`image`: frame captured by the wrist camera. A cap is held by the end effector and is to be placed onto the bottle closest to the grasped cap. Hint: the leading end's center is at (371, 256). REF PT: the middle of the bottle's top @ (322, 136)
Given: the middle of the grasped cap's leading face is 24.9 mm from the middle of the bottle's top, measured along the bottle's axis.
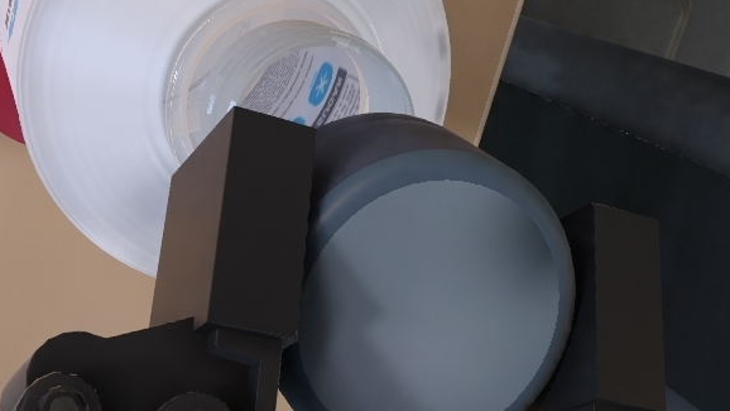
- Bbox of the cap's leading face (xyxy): [225, 111, 507, 395]
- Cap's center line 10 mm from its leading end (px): (403, 288)
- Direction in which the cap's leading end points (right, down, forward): [-0.30, -0.21, 0.93]
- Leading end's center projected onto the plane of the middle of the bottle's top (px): (305, 193)
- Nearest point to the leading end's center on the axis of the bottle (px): (392, 189)

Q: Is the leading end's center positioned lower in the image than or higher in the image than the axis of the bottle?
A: Lower

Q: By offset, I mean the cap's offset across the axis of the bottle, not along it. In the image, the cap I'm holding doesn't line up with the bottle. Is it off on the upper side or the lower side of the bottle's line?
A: lower

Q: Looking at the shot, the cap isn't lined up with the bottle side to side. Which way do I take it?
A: Right

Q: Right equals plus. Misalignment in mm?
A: -2.3 mm

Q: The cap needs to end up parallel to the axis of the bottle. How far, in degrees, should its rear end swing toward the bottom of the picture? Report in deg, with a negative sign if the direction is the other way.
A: +1
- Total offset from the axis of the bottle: 7.4 mm
